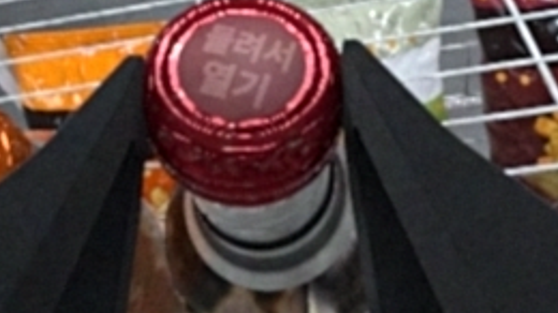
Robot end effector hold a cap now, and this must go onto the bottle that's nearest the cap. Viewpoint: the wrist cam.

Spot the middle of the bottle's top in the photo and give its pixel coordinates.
(250, 141)

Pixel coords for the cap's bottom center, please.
(244, 113)

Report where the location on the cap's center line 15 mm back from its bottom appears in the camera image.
(241, 66)

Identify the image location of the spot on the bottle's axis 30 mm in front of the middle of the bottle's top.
(222, 69)

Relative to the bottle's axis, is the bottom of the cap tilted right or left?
left

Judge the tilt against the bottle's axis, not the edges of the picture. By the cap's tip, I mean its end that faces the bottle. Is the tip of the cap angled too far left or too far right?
Too far left

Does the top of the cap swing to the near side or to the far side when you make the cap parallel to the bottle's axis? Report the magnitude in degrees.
near side, 1.4°

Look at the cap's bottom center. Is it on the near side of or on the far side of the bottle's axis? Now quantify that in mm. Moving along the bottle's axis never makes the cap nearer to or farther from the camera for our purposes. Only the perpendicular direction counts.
near side, 6 mm

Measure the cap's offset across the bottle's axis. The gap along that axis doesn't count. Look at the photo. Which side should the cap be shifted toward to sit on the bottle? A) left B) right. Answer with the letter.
A
